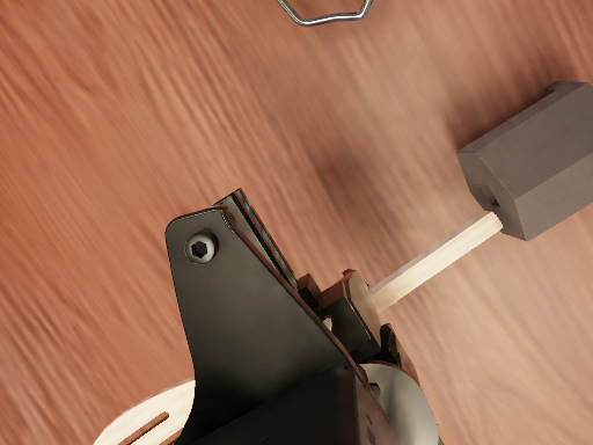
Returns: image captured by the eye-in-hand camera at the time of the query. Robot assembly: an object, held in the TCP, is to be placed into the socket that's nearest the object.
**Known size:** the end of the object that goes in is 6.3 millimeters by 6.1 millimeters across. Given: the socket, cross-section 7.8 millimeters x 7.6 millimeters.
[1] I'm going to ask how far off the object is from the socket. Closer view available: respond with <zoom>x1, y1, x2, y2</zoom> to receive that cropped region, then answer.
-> <zoom>400, 130, 550, 280</zoom>
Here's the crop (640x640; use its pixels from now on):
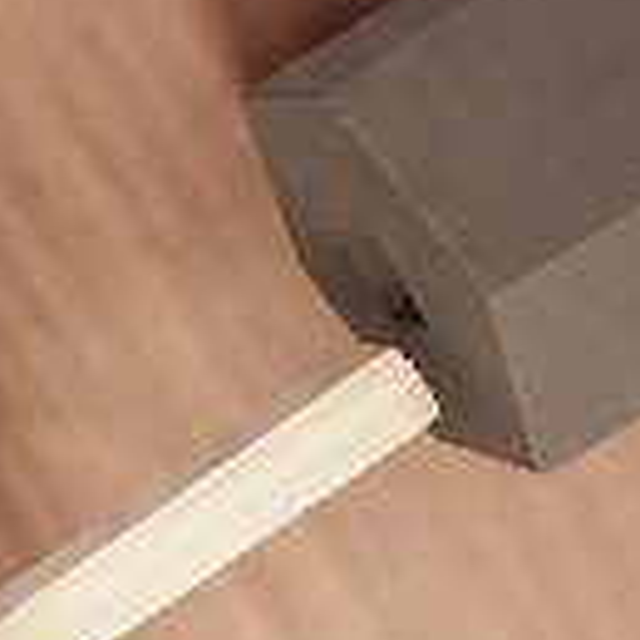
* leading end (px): (403, 374)
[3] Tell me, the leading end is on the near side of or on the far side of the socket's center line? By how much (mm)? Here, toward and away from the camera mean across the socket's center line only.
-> 0.5 mm to the near side
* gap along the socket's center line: 2.8 mm
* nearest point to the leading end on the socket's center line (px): (350, 299)
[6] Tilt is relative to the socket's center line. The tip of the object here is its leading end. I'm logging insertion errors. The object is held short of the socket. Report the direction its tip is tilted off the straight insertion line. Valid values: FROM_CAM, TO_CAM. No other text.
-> FROM_CAM
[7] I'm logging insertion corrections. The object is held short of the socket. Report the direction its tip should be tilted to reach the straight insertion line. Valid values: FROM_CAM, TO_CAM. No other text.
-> TO_CAM
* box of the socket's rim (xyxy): [337, 231, 429, 329]
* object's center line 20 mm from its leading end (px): (181, 530)
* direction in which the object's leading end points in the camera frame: [0.83, -0.56, 0.08]
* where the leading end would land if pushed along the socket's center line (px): (436, 354)
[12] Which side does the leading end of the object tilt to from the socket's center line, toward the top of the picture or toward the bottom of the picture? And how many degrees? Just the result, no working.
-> 3 deg up
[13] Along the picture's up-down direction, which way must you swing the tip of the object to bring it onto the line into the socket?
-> Downward
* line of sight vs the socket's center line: 74 deg
